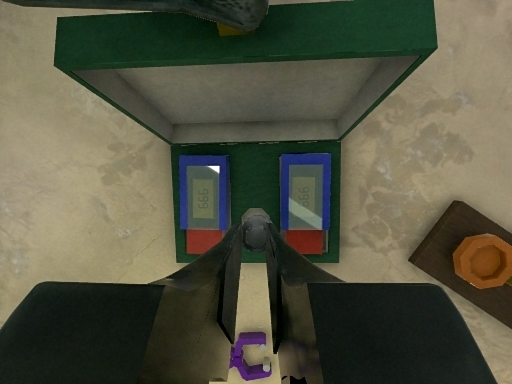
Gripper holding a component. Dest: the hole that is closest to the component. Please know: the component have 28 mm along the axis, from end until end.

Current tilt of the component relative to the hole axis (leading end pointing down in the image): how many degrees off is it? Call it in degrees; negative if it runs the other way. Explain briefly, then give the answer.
Leading end at (257, 232)
20 mm back along its center line: (257, 235)
If it were straight, that would be at (256, 240)
The difference has a component of 4.5 px up in the image
At about 1.49 px/mm, that's 4.5 / 1.49 = 3.0 mm
Its back end leans asin(3.0 / 20) = 9° that way, so its leading end points down in the image
So: +9
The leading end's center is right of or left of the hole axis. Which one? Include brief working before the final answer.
Leading end at (257, 232), hole at (255, 222)
Gap along the axis ≈ 63.2 mm
Pushed straight in, it lands at (260, 215)
Its miss has a component of 4.9 px right
Scale that way ≈ 0.97 px/mm
Offset = 4.9 / 0.97 = 5.1 mm
So: Right
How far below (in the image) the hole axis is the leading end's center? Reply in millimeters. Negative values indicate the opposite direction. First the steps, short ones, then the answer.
Leading end at (257, 232), hole at (255, 222)
Gap along the axis ≈ 63.2 mm
Pushed straight in, it lands at (260, 215)
Its miss has a component of 6.2 px up in the image
Scale that way ≈ 0.95 px/mm
Offset = 6.2 / 0.95 = 6.5 mm
So: -6.5
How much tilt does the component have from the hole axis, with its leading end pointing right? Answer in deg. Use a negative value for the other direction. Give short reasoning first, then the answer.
Leading end at (257, 232)
20 mm back along its center line: (257, 235)
If it were straight, that would be at (256, 240)
The difference has a component of 0.4 px right
At about 1.52 px/mm, that's 0.4 / 1.52 = 0.3 mm
Its back end leans asin(0.3 / 20) = 1° that way, so its leading end points left
So: -1
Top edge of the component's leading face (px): (258, 214)
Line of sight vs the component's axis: 7°
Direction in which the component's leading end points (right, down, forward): [0.03, 0.07, 1.00]
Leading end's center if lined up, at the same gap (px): (251, 240)
